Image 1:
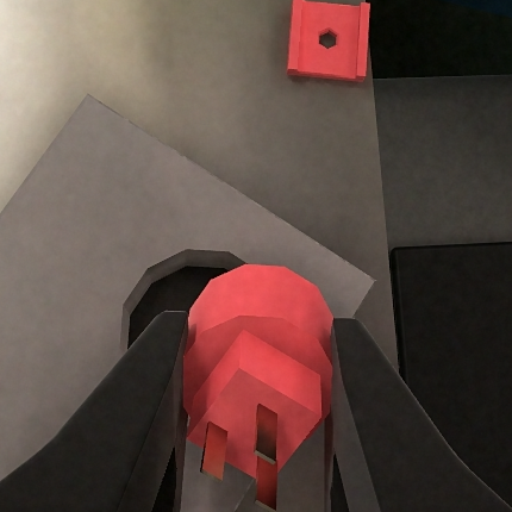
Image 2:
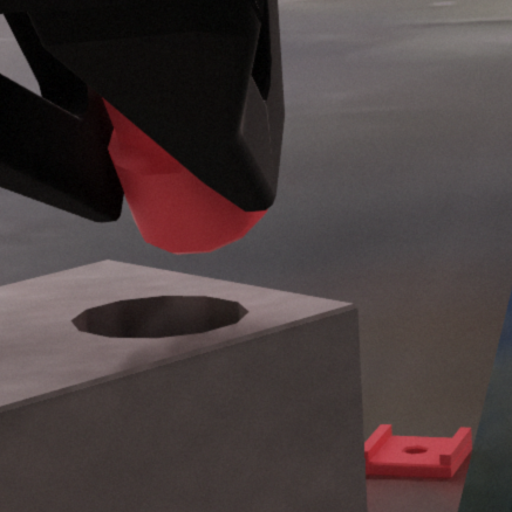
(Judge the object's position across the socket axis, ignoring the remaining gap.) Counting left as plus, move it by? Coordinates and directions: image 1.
6.8 mm

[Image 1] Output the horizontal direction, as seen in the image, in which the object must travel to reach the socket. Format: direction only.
left

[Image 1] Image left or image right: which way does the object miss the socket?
Image right

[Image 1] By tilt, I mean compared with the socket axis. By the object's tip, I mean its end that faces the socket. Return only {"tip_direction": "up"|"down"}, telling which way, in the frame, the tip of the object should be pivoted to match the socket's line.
{"tip_direction": "down"}

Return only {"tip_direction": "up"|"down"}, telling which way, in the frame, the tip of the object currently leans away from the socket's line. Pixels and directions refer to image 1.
{"tip_direction": "up"}

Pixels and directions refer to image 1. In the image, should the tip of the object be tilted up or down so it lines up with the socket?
down

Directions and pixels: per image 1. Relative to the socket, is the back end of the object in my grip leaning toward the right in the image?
No
